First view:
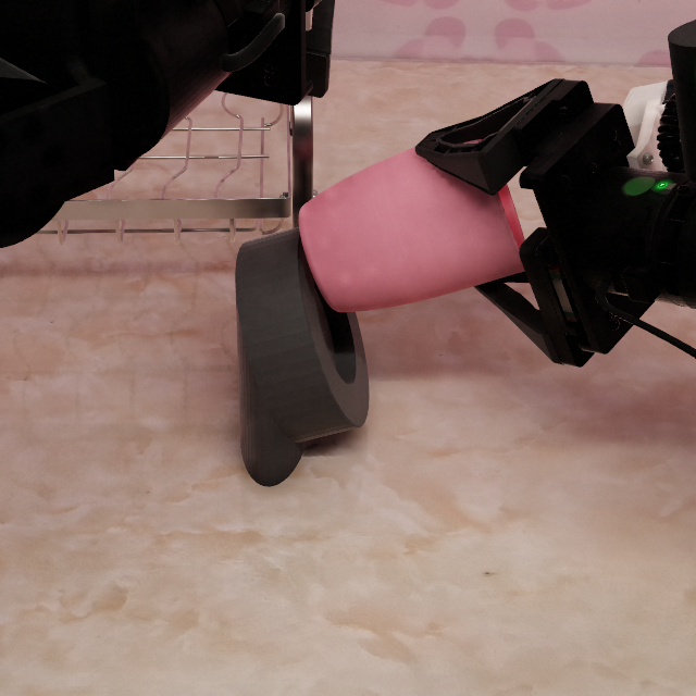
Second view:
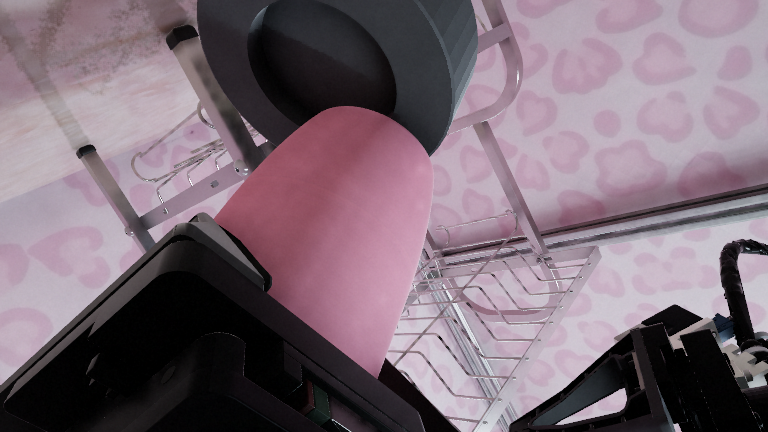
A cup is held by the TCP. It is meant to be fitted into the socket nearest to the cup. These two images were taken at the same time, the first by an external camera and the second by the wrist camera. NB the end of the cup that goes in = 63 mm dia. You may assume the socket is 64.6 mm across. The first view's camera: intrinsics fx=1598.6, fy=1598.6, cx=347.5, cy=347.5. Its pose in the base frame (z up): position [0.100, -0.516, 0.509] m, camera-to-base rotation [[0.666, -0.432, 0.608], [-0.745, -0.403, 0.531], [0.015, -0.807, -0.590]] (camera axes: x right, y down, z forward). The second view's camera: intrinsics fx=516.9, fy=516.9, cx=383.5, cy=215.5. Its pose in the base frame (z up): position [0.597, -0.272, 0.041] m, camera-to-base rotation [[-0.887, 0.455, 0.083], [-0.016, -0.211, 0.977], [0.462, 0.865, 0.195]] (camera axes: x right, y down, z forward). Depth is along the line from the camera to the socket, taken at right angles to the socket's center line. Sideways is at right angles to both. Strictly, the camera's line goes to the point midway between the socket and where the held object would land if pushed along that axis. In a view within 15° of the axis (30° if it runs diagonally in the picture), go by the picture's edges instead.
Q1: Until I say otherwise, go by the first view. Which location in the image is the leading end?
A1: (317, 260)
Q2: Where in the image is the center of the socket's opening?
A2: (335, 325)
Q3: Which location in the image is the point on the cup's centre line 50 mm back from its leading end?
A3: (408, 228)
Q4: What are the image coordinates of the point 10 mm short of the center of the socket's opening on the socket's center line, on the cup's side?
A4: (353, 320)
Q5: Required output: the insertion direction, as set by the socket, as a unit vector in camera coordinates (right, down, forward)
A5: [-0.94, 0.24, 0.23]
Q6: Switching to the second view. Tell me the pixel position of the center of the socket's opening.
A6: (320, 77)
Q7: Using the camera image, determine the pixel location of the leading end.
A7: (372, 155)
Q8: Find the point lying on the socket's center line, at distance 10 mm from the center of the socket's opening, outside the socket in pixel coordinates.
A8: (309, 92)
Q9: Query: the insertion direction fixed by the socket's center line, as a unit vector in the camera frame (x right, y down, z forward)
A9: [0.35, -0.72, 0.59]
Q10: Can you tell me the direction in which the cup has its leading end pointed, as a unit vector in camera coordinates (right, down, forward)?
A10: [0.38, -0.76, 0.53]
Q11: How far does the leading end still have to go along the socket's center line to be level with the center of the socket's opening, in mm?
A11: 4 mm
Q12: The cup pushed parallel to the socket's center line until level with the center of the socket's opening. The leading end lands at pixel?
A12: (375, 149)
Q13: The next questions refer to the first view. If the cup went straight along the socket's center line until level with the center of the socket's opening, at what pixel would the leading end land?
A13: (310, 262)
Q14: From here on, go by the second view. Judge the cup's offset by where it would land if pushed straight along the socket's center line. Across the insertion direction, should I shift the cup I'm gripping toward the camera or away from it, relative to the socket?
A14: I should shift it toward the camera.
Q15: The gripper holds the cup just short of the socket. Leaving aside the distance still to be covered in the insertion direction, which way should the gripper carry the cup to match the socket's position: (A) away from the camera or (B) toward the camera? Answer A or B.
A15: B
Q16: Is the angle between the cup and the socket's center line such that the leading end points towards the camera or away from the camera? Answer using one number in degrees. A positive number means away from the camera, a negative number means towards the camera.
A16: -4.4
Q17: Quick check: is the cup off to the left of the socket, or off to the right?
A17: It's off to the right.
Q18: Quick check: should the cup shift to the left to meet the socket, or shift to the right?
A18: It should shift to the left.
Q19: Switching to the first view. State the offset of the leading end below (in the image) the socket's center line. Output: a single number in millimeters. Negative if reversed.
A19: -35
